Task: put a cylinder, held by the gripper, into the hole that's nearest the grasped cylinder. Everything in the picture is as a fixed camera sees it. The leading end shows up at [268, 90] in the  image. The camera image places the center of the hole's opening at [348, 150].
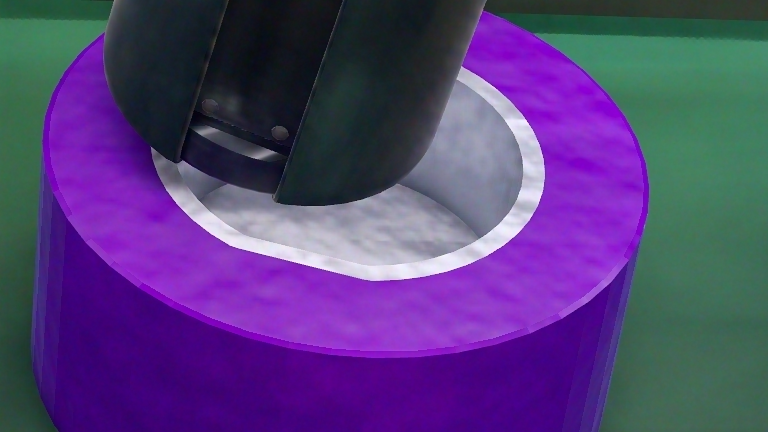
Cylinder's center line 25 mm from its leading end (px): [295, 7]
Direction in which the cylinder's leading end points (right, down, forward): [-0.27, 0.70, 0.66]
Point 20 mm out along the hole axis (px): [358, 79]
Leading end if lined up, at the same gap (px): [353, 114]
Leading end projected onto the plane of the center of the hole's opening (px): [263, 126]

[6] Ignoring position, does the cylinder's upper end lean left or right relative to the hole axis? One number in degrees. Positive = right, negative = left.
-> +9.2

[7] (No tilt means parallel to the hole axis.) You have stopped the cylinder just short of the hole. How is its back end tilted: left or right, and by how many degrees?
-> Right, 9.2°

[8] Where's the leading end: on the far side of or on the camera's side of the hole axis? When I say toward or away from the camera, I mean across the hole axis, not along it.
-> Far side

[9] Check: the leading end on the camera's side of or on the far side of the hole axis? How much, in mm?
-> Far side, 5 mm

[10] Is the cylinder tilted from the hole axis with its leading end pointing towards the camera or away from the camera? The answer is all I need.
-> Away

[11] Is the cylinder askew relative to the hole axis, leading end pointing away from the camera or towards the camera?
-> Away
